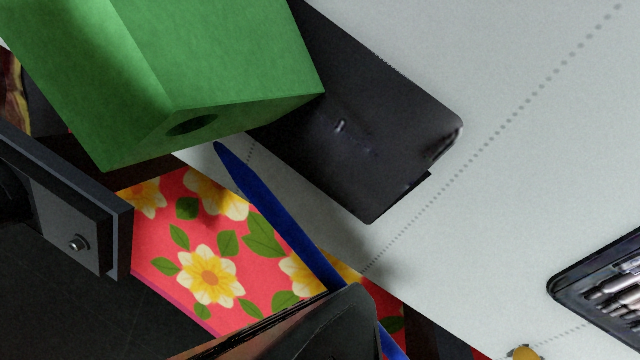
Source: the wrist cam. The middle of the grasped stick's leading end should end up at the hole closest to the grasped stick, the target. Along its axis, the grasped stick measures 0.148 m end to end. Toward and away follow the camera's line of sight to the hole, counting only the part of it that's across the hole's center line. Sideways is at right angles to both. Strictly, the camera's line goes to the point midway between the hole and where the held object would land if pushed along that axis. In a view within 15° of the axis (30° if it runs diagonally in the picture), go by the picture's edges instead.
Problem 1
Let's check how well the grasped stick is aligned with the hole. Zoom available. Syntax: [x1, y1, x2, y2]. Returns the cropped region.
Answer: [110, 90, 290, 270]
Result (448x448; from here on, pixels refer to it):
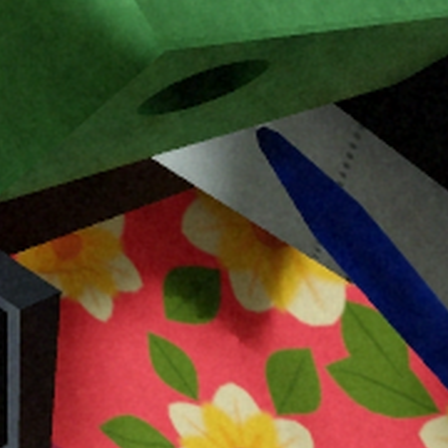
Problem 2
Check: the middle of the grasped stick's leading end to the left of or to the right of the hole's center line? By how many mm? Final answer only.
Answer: right, 2 mm
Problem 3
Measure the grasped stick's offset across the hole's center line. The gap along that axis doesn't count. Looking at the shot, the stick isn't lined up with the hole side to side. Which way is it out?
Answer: Right
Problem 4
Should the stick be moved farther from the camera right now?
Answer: No
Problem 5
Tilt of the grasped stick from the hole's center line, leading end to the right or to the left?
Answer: left
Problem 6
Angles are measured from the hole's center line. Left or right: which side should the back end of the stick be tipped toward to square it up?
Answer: Left
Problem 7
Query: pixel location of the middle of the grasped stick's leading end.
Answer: [259, 128]
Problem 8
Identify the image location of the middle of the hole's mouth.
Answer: [207, 87]
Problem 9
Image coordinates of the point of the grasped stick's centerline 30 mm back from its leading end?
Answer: [431, 331]
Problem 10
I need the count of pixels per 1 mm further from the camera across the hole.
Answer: 2.7
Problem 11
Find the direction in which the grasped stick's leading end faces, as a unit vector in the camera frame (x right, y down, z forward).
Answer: [-0.56, -0.78, -0.28]
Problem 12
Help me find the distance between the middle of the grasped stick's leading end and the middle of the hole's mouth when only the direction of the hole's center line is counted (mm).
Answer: 4 mm
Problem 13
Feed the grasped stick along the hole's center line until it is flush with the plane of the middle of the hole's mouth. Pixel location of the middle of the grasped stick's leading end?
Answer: [239, 93]
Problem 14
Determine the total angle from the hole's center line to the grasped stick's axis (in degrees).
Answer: 10 degrees
